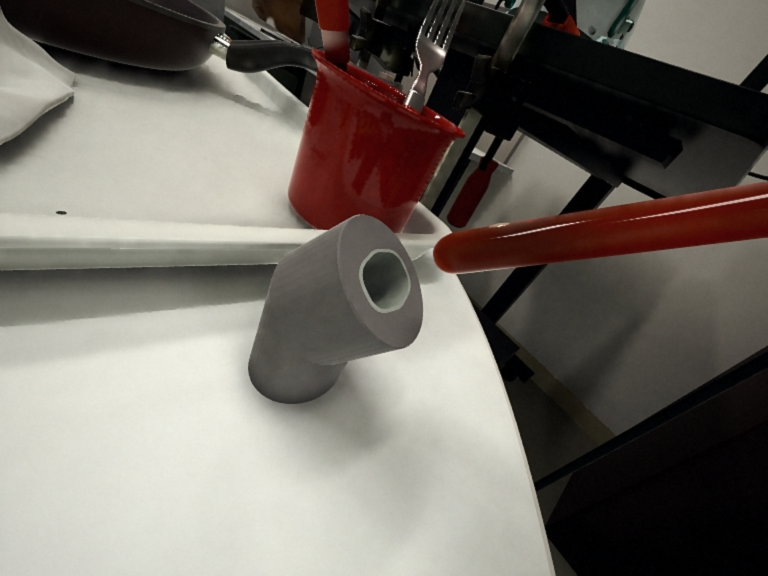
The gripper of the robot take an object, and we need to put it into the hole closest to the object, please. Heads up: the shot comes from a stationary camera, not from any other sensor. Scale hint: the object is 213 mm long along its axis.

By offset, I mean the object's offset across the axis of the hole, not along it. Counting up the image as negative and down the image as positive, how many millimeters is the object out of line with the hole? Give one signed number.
-1.3 mm
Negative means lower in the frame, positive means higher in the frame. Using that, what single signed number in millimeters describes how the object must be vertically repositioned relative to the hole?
-1.3 mm
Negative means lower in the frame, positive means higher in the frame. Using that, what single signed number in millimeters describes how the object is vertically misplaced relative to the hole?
+1.3 mm
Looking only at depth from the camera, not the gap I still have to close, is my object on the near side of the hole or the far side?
It's on the far side.
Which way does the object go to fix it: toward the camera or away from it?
Toward the camera, 2.0 mm.
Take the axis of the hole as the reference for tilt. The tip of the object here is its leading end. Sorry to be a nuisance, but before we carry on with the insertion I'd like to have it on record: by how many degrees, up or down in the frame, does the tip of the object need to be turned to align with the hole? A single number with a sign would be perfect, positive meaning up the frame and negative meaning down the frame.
-14°
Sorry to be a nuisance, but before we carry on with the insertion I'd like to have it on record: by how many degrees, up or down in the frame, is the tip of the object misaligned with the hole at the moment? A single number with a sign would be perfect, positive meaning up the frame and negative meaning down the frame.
+14°
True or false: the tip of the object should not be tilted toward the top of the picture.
True
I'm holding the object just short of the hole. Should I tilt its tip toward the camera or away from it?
Away from the camera.
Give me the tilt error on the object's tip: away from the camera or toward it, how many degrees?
Toward the camera, 5°
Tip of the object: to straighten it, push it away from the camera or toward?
Away
